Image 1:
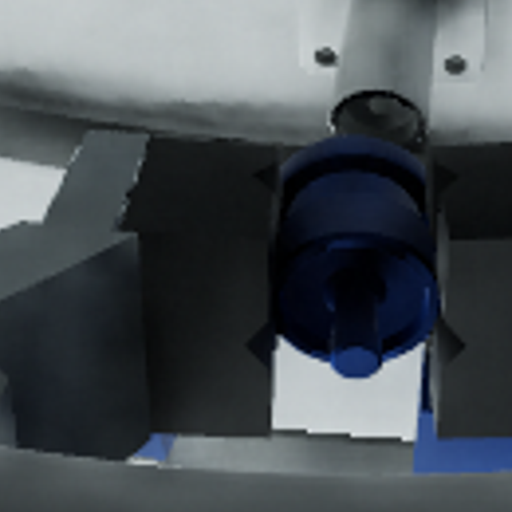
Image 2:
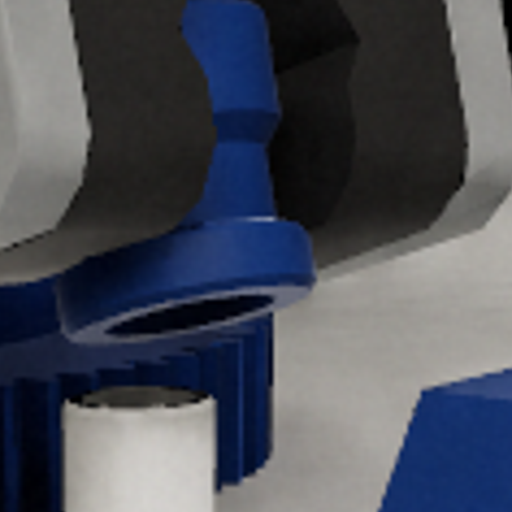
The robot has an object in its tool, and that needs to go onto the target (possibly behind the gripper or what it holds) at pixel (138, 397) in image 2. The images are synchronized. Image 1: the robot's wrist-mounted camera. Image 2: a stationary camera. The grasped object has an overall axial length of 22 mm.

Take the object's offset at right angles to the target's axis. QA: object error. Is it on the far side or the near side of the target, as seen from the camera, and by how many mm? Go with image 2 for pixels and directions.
Near side, 4.4 mm
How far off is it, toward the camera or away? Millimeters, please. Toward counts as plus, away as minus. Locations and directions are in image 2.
+4.4 mm
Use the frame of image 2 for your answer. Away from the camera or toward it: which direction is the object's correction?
Away from the camera.
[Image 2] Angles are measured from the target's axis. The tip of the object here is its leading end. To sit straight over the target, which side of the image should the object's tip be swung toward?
Left
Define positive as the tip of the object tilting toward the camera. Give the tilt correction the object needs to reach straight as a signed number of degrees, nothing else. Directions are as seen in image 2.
-17
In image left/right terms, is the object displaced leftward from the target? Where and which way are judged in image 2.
No
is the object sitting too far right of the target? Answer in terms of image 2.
yes
